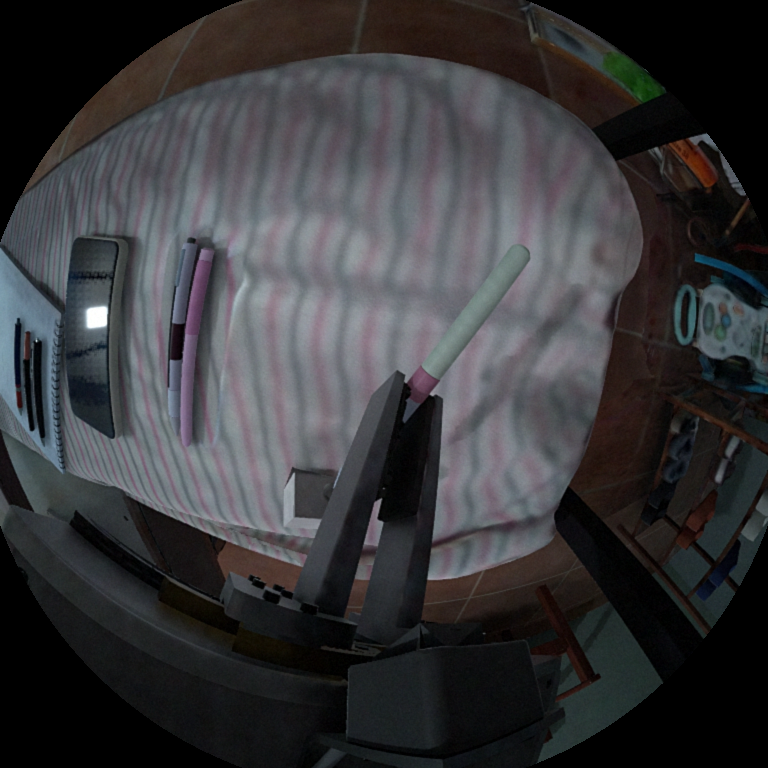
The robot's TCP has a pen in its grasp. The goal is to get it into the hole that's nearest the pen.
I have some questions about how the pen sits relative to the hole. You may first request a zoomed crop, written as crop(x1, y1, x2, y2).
crop(250, 440, 350, 540)
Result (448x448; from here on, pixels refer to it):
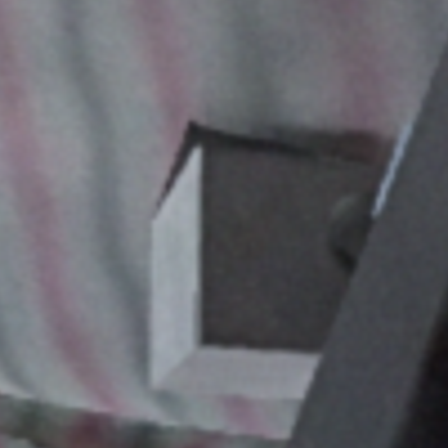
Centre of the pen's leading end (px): [385, 217]
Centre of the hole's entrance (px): [372, 237]
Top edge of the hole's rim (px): [376, 192]
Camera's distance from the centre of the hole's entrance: 15.5 cm
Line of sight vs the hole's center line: 24°
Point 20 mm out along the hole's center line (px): [430, 189]
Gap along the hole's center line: 13.2 mm
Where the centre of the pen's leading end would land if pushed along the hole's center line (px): [350, 246]
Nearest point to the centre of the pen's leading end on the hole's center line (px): [409, 207]
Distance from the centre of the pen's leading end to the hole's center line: 3.1 mm
